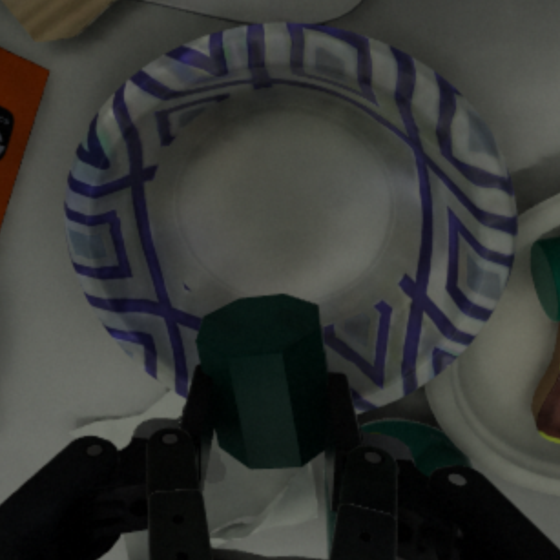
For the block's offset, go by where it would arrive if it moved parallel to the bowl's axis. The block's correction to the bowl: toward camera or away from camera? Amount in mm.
Toward camera, 31.9 mm.
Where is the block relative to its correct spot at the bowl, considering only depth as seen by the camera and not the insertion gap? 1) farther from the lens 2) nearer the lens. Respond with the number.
1
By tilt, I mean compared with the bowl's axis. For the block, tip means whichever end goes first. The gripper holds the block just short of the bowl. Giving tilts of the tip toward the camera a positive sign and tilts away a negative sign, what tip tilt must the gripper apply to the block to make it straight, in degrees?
+8°
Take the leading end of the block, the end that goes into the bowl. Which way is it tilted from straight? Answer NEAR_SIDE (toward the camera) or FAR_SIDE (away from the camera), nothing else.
FAR_SIDE
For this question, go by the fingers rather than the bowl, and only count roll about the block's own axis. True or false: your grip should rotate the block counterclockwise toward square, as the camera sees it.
False
